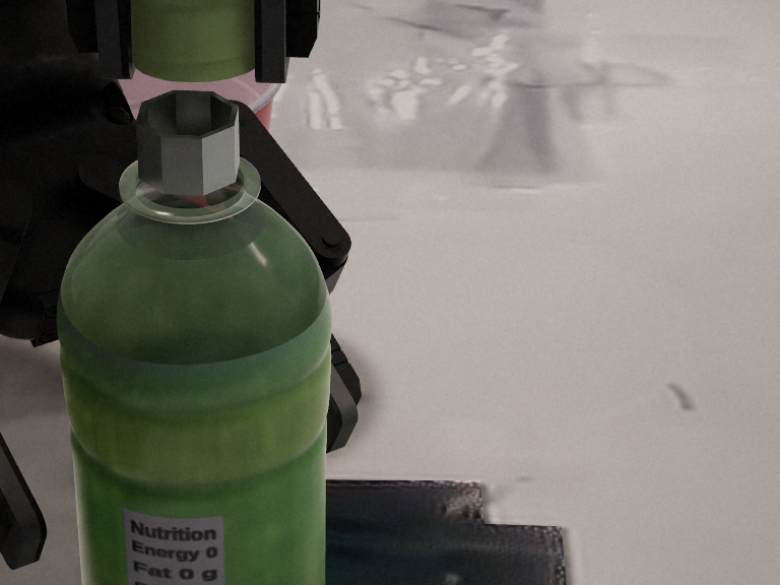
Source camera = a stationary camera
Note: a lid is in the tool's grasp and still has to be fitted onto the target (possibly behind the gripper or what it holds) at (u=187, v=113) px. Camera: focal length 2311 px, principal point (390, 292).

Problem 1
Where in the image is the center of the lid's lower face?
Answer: (196, 58)
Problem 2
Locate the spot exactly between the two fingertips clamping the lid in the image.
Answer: (196, 38)
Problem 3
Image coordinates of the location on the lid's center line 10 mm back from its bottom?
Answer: (195, 17)
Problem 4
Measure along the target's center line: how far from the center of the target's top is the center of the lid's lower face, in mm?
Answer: 11 mm
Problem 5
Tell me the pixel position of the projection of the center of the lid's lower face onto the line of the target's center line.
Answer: (186, 71)
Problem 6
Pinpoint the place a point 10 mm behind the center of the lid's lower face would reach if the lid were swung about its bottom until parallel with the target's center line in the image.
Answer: (195, 19)
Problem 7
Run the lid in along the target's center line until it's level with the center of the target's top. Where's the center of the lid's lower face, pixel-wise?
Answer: (197, 101)
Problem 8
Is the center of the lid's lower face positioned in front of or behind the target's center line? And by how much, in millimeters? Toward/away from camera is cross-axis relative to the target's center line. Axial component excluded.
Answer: Behind, 6 mm
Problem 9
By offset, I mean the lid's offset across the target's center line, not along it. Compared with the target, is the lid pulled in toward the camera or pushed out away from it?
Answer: Pushed out
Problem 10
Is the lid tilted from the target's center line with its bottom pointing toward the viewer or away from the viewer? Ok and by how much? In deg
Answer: Toward, 6°
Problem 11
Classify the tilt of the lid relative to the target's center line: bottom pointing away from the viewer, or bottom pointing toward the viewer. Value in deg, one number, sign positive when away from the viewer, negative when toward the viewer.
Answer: -6
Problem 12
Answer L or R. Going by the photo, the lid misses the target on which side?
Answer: R
